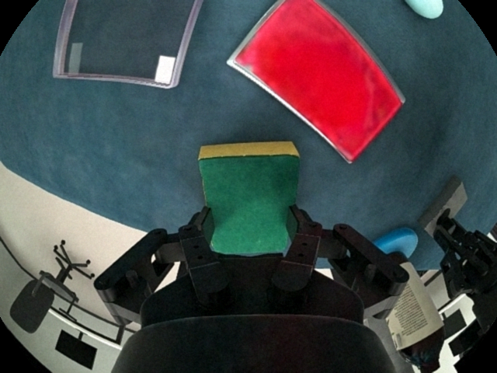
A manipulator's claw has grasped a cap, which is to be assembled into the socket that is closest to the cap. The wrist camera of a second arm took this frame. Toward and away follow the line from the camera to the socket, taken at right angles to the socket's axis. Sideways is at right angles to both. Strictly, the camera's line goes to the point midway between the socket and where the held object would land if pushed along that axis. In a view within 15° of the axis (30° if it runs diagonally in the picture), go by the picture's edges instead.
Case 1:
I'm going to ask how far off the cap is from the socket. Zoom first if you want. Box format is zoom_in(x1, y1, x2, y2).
zoom_in(390, 160, 490, 260)
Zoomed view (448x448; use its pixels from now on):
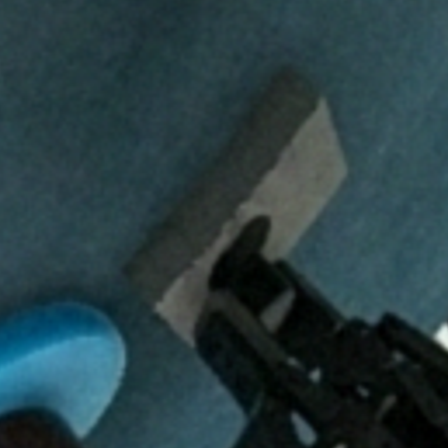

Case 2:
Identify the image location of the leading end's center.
x=234, y=287

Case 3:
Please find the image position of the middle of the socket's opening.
x=239, y=255

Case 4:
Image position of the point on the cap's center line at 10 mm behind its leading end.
x=251, y=306

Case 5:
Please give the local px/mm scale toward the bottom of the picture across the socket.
3.0

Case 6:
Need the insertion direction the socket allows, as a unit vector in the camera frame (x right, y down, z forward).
[-0.01, -0.54, 0.84]

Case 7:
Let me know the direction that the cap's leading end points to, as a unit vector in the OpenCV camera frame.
[-0.04, -0.52, 0.85]

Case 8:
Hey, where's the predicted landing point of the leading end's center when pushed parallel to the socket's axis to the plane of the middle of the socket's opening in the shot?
x=231, y=284

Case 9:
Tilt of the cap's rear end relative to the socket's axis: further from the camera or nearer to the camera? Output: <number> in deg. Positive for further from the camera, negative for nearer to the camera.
1

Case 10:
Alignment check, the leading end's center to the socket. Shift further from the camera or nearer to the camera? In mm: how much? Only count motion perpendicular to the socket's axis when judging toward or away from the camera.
Unclear from this view: somewhere between 21.0 mm nearer and 6.0 mm nearer. I'd look again from closer, or from another side.
